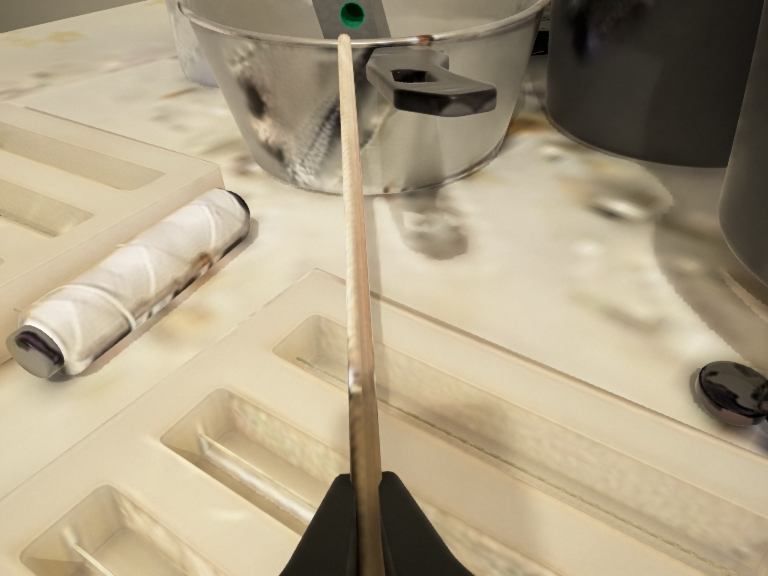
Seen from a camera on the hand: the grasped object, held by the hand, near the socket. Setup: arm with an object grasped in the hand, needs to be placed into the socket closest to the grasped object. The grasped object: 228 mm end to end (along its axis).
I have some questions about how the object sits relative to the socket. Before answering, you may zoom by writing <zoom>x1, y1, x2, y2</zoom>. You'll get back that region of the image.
<zoom>300, 0, 400, 100</zoom>
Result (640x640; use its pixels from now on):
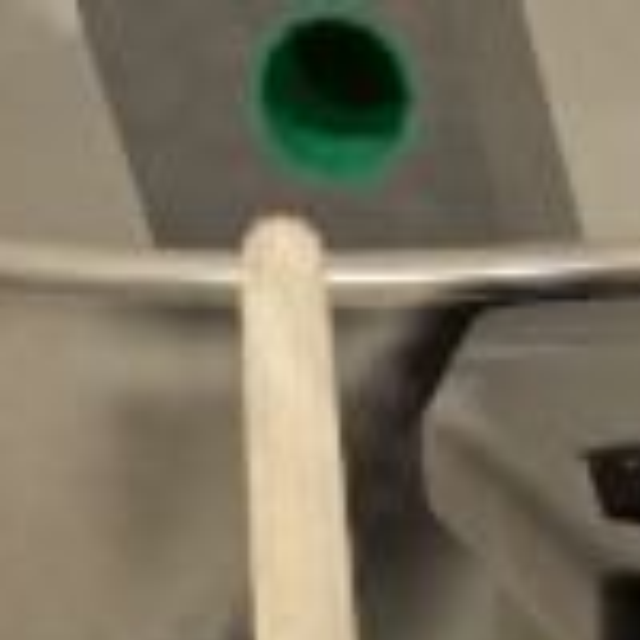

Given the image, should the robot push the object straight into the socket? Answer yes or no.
No. Tilt the object's rear end 8° left and 4° up in the image, pivoting on its leading end. Shift the object 3.5 mm left and 5.0 mm down in the image. Then guide it straight in.
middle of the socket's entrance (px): [333, 96]
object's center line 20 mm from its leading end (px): [288, 380]
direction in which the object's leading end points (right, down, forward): [-0.06, -0.65, 0.75]
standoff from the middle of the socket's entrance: 58.2 mm
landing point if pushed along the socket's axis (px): [379, 25]
